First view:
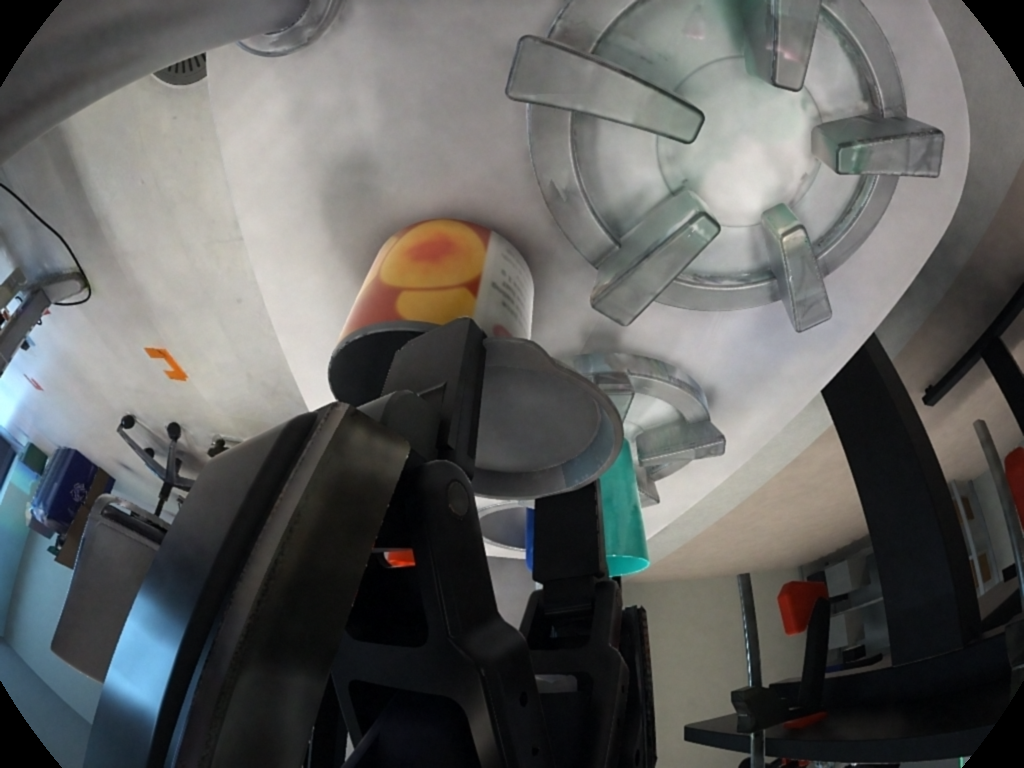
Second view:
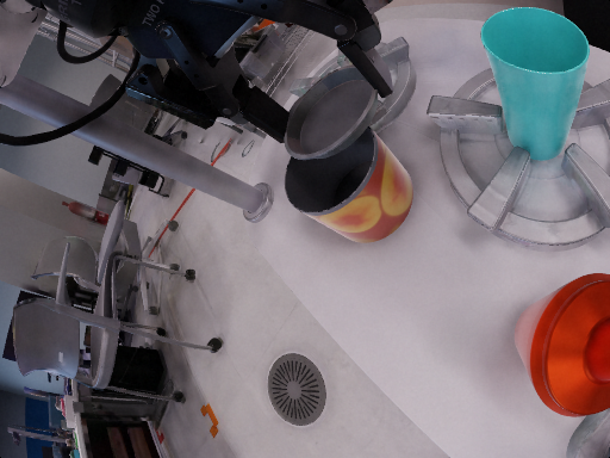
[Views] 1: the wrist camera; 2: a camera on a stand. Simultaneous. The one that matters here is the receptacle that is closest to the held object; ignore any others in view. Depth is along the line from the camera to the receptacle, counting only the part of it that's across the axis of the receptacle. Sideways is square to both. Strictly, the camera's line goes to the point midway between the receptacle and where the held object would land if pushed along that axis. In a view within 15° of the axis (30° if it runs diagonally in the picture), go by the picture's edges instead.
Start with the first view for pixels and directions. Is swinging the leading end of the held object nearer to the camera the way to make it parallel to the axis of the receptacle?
Yes
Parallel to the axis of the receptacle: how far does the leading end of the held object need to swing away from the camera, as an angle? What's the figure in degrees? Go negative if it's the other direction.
-4.5
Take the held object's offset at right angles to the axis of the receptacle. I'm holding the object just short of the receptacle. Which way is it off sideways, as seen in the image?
Right.
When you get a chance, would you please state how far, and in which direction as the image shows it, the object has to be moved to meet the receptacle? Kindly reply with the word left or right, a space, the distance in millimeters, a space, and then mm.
left 25 mm
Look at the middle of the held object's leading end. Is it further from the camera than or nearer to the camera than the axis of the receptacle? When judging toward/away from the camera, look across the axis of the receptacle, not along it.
Nearer
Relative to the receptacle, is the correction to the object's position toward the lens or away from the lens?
Away from the lens
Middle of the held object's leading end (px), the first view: [504, 419]
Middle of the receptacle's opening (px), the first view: [423, 401]
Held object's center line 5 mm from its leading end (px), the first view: [503, 433]
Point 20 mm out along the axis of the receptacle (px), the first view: [410, 458]
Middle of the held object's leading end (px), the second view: [335, 116]
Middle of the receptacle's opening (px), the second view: [325, 161]
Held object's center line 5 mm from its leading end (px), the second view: [330, 111]
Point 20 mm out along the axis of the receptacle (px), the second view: [301, 142]
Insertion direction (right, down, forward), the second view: [0.64, 0.30, 0.71]
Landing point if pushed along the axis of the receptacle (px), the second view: [342, 123]
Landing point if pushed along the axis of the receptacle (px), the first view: [506, 401]
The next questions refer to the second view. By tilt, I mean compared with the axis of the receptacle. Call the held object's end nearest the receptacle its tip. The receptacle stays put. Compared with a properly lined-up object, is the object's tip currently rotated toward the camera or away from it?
The tip is rotated 4.2° toward the camera.
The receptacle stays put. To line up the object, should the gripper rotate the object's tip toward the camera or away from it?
Rotate the tip 4.2° away from the camera.
